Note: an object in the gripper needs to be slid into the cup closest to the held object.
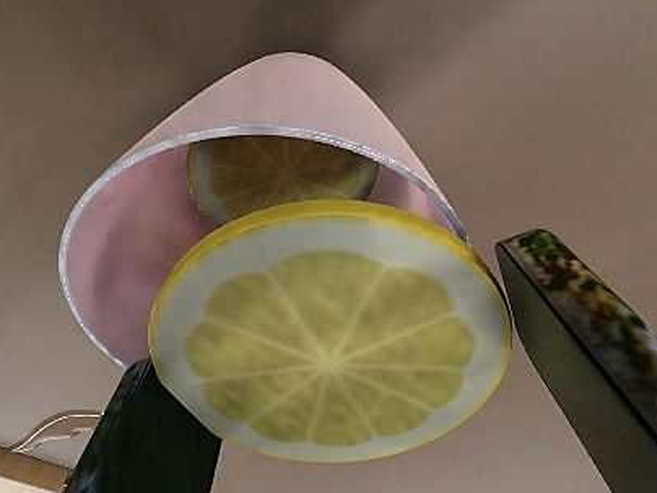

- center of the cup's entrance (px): (272, 312)
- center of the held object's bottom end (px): (329, 346)
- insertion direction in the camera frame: [-0.01, -0.55, 0.83]
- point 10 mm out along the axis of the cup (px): (267, 362)
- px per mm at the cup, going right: 5.4
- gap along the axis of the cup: 7.7 mm
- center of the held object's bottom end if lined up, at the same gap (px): (268, 349)
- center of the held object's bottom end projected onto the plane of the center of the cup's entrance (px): (327, 310)
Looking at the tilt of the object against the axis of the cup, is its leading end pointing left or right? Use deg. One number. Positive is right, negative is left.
1
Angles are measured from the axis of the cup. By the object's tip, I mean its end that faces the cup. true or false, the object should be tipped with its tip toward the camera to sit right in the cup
true
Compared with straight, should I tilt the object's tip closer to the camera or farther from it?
Closer to the camera.
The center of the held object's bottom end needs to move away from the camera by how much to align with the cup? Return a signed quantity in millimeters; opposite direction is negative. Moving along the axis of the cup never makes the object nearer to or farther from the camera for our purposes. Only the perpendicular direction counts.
1.0
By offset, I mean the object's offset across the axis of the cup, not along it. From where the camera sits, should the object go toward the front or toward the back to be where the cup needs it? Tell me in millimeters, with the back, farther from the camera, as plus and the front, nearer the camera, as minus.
+1.0 mm
